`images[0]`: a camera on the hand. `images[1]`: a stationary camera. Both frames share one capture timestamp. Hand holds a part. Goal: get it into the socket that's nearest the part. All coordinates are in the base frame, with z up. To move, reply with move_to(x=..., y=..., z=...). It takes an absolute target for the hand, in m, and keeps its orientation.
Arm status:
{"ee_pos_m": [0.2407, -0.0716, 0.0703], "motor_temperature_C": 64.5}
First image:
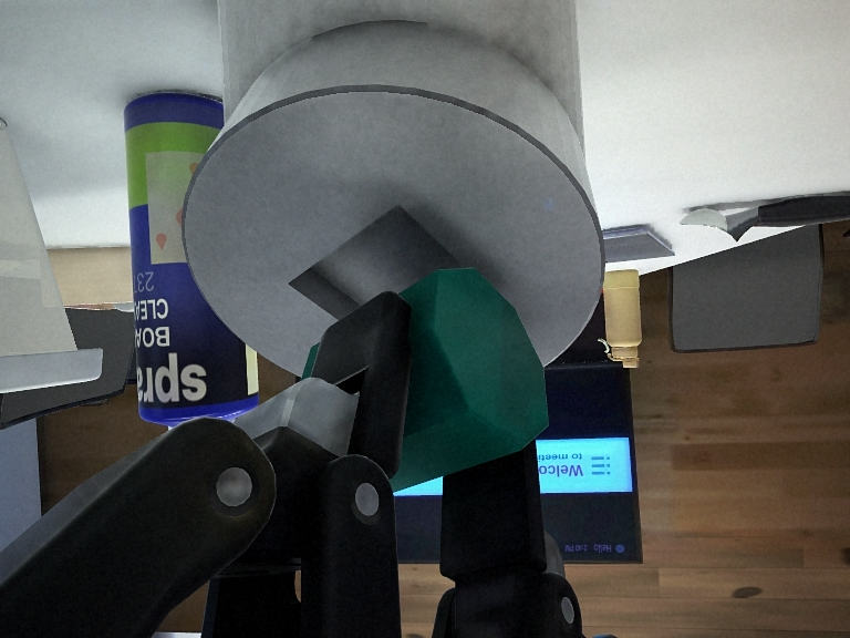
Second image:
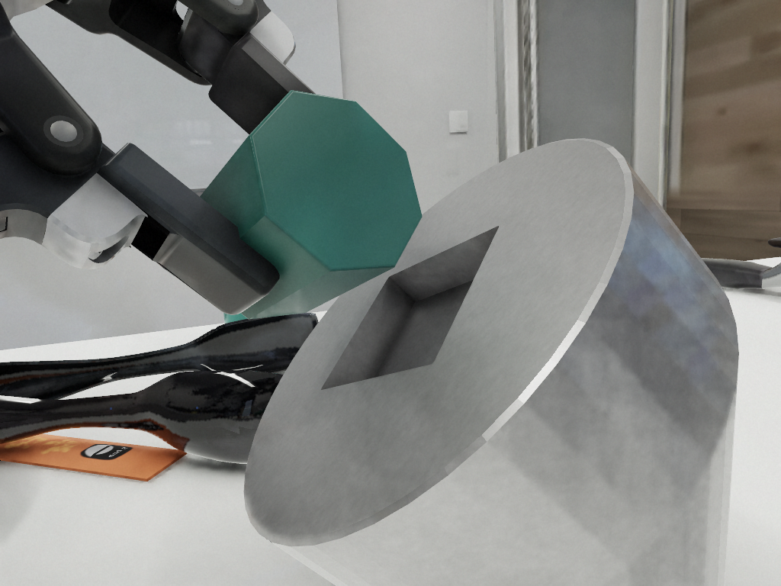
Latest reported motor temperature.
64.5 C
